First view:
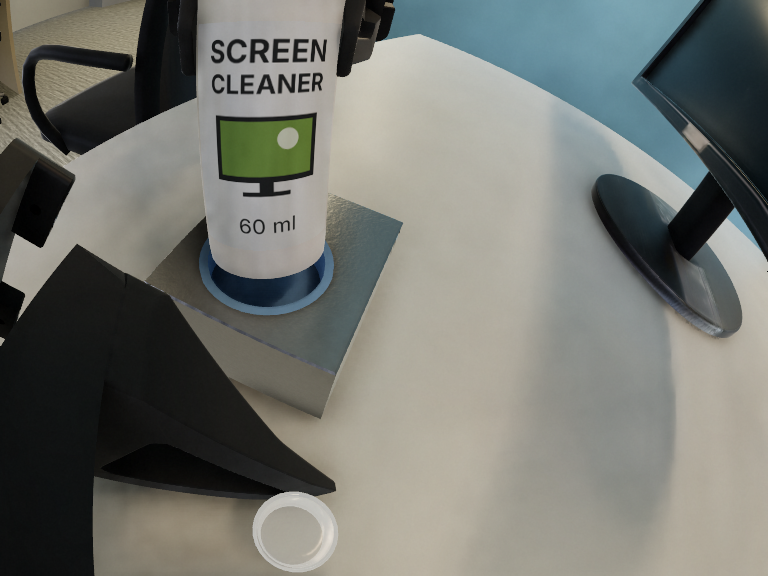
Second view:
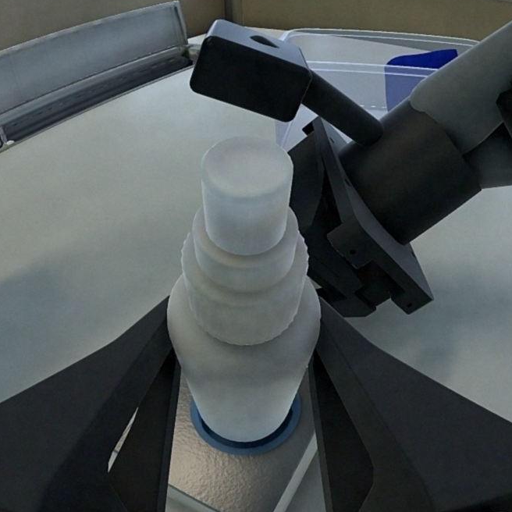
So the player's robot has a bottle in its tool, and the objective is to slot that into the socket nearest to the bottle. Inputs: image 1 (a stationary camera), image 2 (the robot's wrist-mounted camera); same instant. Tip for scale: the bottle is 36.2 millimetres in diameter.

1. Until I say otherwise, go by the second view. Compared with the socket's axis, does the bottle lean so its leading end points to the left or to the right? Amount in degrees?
3 deg left
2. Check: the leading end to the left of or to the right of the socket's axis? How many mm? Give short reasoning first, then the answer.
Leading end at (243, 398), socket at (244, 405)
Gap along the axis ≈ 5.7 mm
Pushed straight in, it lands at (244, 405)
Its miss has a component of 0.2 px to the left
Scale that way ≈ 2.51 px/mm
Offset = 0.2 / 2.51 = 0.1 mm
=> 0.1 mm left
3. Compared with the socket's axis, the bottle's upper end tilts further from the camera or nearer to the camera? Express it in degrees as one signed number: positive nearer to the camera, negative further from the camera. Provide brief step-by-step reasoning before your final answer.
If it were straight, the bottle would be seen about 29° from end-on
It's seen about 15° from end-on
Its upper end leans 29 - 15 = 14° nearer to the camera, so its leading end points further from the camera
=> 14
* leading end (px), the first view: (267, 245)
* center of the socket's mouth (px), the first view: (266, 258)
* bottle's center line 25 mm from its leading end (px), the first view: (265, 170)
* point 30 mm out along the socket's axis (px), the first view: (272, 182)
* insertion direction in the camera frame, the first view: [-0.26, 0.62, 0.74]
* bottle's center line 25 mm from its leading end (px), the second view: (243, 379)
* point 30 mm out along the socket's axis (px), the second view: (237, 366)
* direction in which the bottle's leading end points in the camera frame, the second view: [-0.06, 0.72, 0.69]
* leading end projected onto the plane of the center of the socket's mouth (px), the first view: (267, 258)
